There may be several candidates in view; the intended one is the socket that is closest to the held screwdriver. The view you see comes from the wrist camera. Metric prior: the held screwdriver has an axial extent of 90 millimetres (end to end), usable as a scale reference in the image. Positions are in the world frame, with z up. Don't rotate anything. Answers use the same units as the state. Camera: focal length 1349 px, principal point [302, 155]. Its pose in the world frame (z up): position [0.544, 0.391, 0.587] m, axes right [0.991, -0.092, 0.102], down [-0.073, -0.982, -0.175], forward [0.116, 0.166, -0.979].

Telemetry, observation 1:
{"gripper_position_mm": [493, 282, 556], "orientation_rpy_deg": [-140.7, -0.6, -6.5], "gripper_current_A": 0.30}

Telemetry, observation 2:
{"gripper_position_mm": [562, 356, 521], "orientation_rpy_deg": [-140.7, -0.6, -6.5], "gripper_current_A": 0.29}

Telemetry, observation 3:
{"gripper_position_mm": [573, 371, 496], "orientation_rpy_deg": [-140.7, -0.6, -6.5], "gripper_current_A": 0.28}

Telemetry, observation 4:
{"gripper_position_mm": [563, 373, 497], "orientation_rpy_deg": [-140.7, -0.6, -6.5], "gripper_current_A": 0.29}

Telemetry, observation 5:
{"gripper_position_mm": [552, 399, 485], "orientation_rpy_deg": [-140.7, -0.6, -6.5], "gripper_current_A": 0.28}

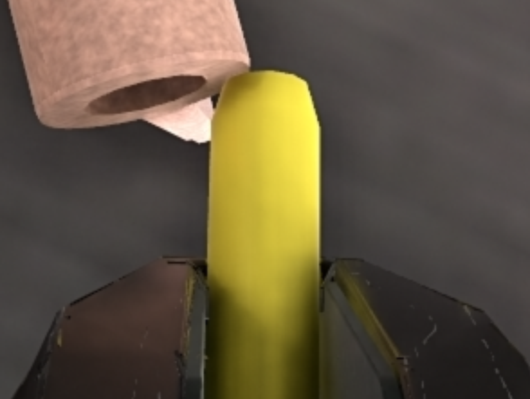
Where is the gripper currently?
[552, 399, 485]
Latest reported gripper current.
0.28 A
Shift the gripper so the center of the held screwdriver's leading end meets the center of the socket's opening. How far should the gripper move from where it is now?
[-9, 0, 1]
